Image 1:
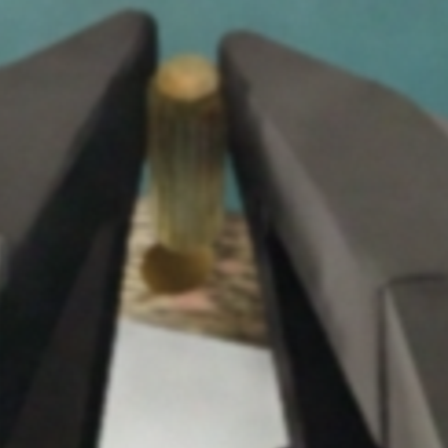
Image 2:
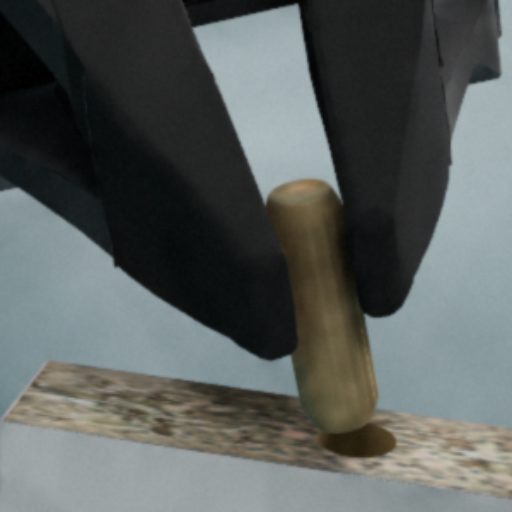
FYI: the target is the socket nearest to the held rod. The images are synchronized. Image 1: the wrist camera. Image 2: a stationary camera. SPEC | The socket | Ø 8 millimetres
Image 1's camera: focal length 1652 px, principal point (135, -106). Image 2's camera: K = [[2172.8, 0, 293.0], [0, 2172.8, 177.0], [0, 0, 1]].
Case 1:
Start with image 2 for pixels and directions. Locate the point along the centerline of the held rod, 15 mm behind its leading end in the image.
(317, 283)

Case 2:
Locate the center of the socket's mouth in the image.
(356, 440)

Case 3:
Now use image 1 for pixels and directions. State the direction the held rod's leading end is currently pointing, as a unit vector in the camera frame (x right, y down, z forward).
[0.01, 0.74, 0.67]

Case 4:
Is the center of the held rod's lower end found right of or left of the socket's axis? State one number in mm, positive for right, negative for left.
2.3

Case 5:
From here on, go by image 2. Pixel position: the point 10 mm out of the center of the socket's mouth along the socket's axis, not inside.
(365, 349)

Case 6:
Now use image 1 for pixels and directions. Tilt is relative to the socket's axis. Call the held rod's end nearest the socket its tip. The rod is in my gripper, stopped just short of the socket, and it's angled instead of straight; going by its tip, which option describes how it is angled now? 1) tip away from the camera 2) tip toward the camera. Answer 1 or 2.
1

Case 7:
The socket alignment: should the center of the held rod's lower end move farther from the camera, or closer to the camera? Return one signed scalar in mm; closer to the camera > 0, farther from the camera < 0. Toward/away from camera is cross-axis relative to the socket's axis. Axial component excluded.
1.0

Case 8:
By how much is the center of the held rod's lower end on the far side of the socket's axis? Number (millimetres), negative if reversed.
1.0

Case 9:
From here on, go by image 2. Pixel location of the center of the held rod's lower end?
(344, 419)

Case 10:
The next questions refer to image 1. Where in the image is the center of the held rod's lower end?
(186, 231)

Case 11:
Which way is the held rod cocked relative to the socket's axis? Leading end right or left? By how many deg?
14 deg left

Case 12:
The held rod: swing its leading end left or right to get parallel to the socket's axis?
right

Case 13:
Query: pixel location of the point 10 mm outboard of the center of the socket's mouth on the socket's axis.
(151, 207)

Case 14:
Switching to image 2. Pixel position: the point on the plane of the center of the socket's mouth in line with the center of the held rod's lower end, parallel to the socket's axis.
(341, 448)

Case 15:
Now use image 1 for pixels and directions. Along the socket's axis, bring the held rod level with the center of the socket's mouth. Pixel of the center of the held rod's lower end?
(193, 249)

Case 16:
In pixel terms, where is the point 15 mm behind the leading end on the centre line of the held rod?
(187, 140)

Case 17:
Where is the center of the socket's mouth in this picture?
(176, 264)
